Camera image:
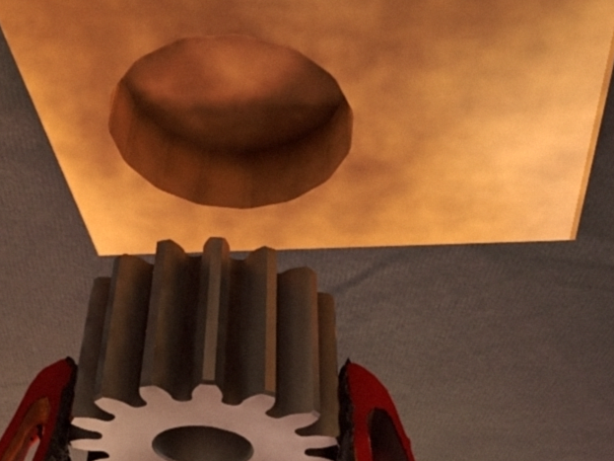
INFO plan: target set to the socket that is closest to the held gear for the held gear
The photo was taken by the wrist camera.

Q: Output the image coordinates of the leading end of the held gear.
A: [211, 309]
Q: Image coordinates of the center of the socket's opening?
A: [229, 130]
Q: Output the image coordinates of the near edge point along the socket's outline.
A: [238, 34]
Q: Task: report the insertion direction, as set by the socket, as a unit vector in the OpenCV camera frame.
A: [0.10, -0.76, 0.65]
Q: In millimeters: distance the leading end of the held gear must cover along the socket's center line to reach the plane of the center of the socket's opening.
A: 28 mm
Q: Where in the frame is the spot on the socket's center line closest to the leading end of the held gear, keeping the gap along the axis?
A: [217, 255]
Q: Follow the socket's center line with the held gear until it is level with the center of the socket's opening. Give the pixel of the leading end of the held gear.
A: [223, 187]
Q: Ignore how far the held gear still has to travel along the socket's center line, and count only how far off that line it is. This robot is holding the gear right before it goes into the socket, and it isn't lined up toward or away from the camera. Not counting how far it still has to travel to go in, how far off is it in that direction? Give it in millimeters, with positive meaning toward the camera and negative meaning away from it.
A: -16 mm
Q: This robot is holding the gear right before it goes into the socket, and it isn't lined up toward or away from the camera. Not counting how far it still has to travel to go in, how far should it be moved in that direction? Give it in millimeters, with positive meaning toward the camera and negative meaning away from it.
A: +16 mm
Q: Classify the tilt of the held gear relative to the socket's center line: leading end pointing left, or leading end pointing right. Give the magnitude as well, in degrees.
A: Left, 2°
